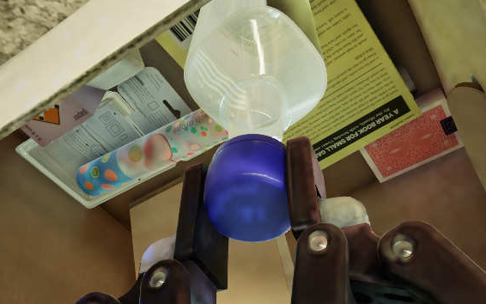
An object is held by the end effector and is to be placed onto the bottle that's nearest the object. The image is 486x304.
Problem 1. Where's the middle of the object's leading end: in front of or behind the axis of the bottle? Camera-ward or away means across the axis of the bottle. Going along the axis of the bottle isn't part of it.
in front
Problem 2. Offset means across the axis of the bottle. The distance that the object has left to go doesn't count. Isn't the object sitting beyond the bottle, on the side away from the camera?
No
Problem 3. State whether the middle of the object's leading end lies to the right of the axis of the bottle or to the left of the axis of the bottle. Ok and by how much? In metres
left, 0.0004 m
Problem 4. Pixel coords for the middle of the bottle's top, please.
(255, 137)
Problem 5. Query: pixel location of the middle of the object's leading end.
(254, 167)
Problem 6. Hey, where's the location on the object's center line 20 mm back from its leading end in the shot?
(252, 208)
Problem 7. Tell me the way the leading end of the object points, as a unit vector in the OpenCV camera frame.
[0.00, -0.63, 0.78]
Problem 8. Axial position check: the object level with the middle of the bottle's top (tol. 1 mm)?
no
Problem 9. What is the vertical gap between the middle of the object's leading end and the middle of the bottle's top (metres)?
0.0362 m
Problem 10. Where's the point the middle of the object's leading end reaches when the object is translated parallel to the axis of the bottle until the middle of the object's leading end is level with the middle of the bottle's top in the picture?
(255, 109)
